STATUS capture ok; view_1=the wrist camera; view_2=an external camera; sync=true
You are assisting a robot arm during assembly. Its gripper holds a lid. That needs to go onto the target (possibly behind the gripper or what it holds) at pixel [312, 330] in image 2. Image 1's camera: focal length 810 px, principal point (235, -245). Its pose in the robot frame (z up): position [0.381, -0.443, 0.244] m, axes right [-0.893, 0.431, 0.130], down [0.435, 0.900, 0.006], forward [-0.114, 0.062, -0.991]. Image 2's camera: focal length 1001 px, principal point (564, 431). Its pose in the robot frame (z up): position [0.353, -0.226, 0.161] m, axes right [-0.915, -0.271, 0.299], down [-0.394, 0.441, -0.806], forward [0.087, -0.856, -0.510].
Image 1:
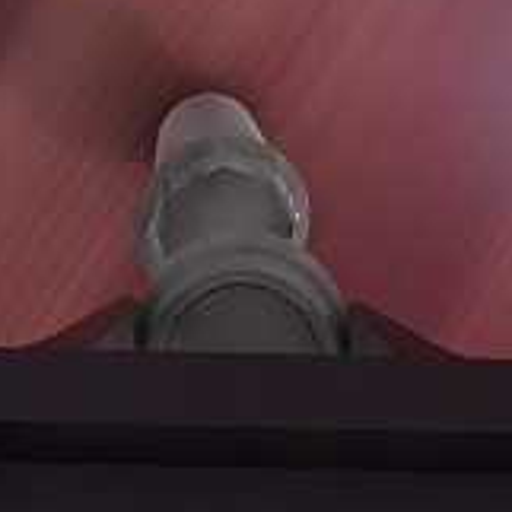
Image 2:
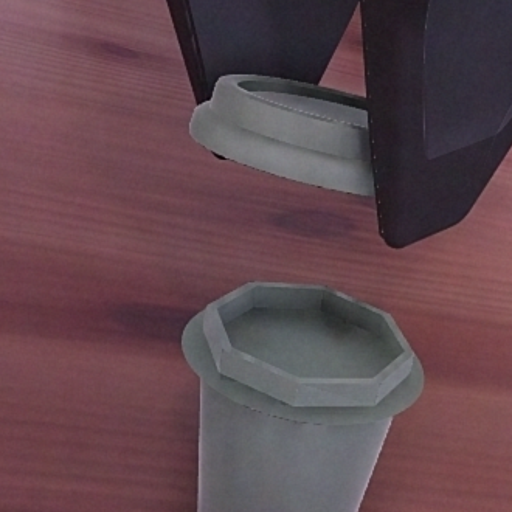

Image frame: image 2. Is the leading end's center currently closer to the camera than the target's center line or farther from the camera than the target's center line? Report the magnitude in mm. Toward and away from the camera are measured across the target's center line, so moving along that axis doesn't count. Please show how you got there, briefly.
Image 2: leading end at (332, 161), target at (312, 330)
Image 1: leading end at (242, 342), target at (225, 235)
Let g be the gap along the axis, d the offset away from image 2's camera, and s the offset to the right in image 2
s ≈ -1.8 mm
In image 2 it looks 22.6 mm out along the axis: 0.87 g + 0.49 d = 22.6
In image 1 it looks 15.4 mm out along the axis: 0.53 g - 0.67 d - 0.53 s = 15.4
Solving: g = 26.4 mm, d = -0.7 mm
Answer: 0.7 mm closer
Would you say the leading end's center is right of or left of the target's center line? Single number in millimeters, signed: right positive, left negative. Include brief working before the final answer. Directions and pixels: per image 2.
Leading end at (332, 161), target at (312, 330)
Gap along the axis ≈ 26.4 mm
Pushed straight on, it lands at (299, 330)
Its miss has a component of 12.6 px left
Scale that way ≈ 7.03 px/mm
Offset = 12.6 / 7.03 = 1.8 mm
Answer: -1.8
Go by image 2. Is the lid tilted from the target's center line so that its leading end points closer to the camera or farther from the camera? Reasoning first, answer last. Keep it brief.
Leading end at (332, 161)
10 mm back along its center line: (345, 84)
If it were straight, that would be at (346, 87)
The difference has a component of 3.6 px farther from the camera
At about 2.22 px/mm, that's 3.6 / 2.22 = 1.6 mm
Its rear end leans asin(1.6 / 10) = 9° that way, so its leading end points closer to the camera
Answer: closer
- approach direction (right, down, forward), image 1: [-0.13, -0.01, 0.99]
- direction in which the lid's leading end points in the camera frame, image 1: [0.01, 0.08, 1.00]
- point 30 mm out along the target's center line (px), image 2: (351, 136)
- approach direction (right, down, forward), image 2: [-0.30, 0.81, 0.51]
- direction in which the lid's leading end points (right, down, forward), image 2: [-0.25, 0.89, 0.38]
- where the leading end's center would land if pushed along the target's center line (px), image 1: (223, 245)
